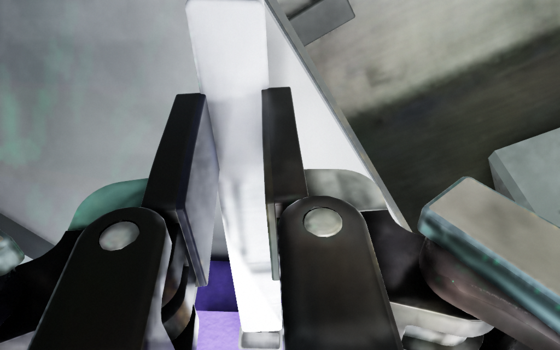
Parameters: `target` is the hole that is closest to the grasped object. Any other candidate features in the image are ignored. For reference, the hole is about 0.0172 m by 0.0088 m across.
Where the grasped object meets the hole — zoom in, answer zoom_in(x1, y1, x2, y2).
zoom_in(170, 210, 310, 350)
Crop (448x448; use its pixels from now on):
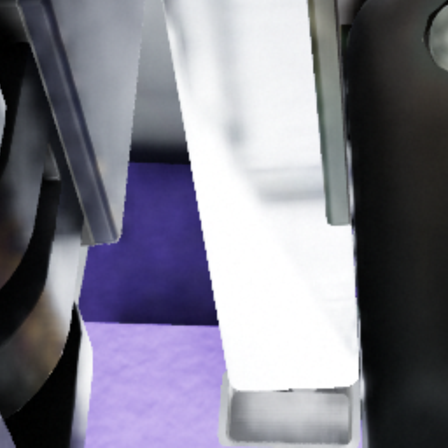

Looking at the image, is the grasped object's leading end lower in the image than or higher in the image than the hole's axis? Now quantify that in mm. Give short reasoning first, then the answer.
Leading end at [296, 363], hole at [290, 408]
Gap along the axis ≈ 16.9 mm
Pushed straight in, it lands at [294, 392]
Its miss has a component of 16.7 px up in the image
Scale that way ≈ 7.72 px/mm
Offset = 16.7 / 7.72 = 2.2 mm
Final answer: Higher, 2.2 mm

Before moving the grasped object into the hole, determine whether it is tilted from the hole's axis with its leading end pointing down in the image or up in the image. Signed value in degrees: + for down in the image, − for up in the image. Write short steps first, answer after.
Leading end at [296, 363]
50 mm back along its center line: [269, 103]
If it were straight, that would be at [304, 238]
The difference has a component of 142.4 px up in the image
At about 9.89 px/mm, that's 142.4 / 9.89 = 14.4 mm
Its tail end leans asin(14.4 / 50) = 17° that way, so its leading end points down in the image
Final answer: 17

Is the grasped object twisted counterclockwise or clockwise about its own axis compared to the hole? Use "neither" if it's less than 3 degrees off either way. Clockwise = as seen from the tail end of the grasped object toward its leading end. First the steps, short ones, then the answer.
Across its leading end, its midline runs from [235, 368] to [357, 359]
Matched to the hole, that would run from [235, 363] to [357, 363]
So it's rolled about 5° counterclockwise
Final answer: Counterclockwise

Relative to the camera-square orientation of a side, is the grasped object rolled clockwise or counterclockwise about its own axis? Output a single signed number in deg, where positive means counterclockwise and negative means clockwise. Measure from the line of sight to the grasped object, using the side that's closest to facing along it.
-4
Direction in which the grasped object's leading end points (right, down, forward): [0.03, 0.78, 0.63]
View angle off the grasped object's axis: 30 degrees
